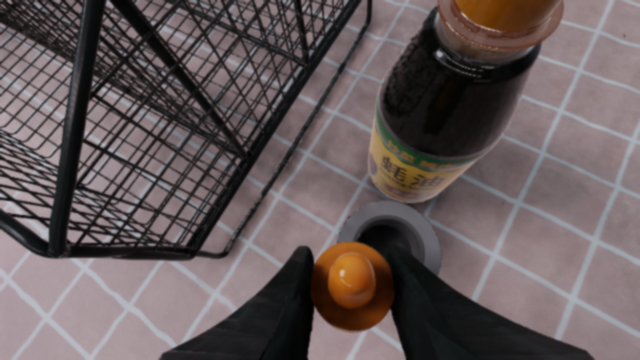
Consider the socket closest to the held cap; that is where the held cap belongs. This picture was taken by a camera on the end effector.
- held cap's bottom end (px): (351, 288)
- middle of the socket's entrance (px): (388, 250)
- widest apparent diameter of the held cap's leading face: 83 px
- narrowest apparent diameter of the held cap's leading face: 77 px
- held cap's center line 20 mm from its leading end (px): (351, 283)
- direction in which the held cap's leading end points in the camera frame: [0.09, 0.44, 0.89]
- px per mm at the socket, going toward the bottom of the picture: 2.0
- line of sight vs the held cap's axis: 5 degrees
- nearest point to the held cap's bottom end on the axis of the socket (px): (395, 247)
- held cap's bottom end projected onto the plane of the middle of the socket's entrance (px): (351, 284)

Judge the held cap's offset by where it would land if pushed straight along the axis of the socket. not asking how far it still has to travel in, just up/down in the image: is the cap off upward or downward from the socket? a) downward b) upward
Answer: a

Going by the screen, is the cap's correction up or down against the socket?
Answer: The correction is up on the screen.

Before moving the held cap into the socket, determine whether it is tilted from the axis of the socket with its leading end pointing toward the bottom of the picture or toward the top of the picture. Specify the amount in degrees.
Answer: 9 degrees down

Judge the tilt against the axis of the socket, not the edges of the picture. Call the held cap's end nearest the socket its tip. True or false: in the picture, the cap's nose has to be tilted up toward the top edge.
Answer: True
